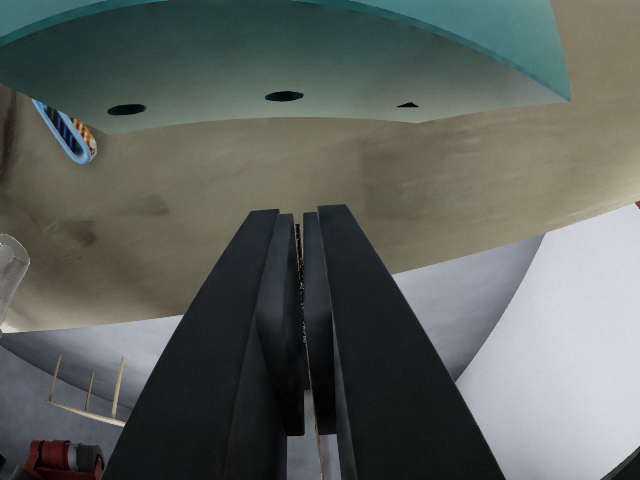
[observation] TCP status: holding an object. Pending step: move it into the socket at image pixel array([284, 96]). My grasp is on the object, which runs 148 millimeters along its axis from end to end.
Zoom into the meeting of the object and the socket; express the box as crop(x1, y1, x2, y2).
crop(180, 50, 490, 360)
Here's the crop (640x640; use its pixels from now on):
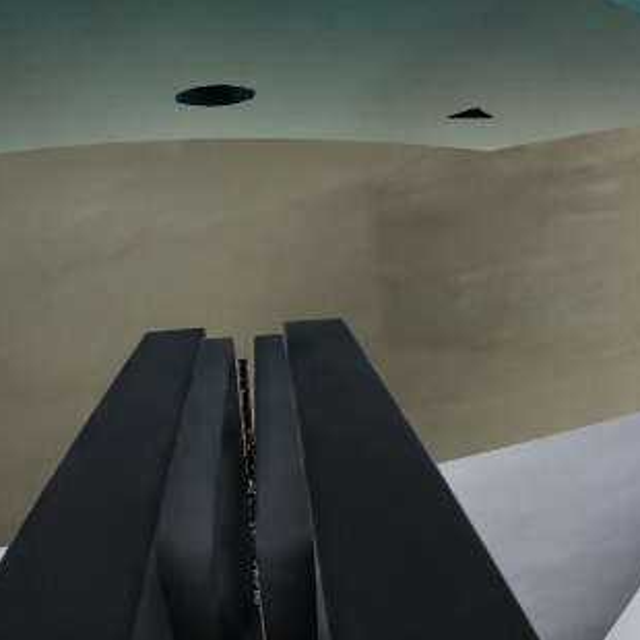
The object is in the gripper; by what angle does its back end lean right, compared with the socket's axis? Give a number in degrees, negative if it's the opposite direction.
0.0
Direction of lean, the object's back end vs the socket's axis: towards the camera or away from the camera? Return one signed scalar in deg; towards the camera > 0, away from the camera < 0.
2.9
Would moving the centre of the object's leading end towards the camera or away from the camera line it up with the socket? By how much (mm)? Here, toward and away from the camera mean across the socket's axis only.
Towards, 12 mm
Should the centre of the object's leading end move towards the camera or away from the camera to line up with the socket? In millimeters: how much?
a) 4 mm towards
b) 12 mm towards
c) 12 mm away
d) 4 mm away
b
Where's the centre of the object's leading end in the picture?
x=242, y=357
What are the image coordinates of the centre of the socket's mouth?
x=215, y=96
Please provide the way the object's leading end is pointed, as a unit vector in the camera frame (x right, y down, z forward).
[-0.07, -0.98, -0.18]
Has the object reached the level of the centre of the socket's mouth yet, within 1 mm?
No
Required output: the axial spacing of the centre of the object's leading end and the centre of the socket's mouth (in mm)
26 mm
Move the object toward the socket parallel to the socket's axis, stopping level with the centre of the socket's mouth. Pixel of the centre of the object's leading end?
x=226, y=123
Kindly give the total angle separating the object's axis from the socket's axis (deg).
2.9°
